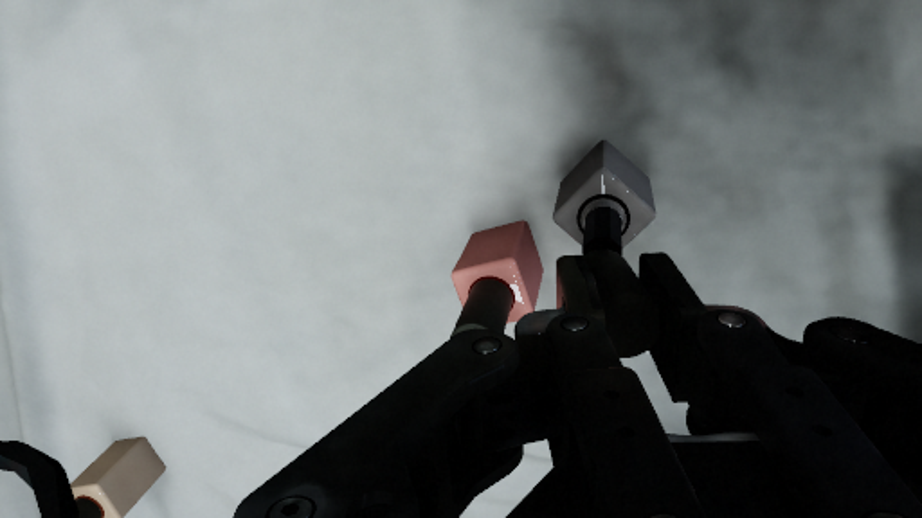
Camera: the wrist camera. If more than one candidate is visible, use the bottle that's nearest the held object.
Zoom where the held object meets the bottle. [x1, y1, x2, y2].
[520, 200, 710, 390]
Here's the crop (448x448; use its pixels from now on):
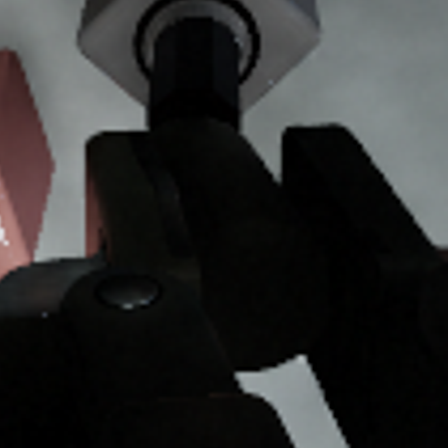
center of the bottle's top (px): [193, 131]
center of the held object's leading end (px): [190, 182]
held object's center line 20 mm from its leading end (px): [222, 243]
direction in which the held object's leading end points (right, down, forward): [0.04, -0.30, 0.95]
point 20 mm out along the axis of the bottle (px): [191, 198]
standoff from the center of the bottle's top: 15.6 mm
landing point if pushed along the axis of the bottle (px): [192, 131]
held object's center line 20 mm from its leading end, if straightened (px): [188, 260]
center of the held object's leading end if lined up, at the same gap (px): [192, 182]
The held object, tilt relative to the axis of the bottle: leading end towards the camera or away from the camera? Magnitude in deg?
6° away
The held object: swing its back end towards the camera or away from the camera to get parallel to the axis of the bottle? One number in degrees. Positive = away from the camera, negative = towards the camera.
6
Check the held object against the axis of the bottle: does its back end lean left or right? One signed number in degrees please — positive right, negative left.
10
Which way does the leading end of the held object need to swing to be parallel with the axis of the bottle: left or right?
right
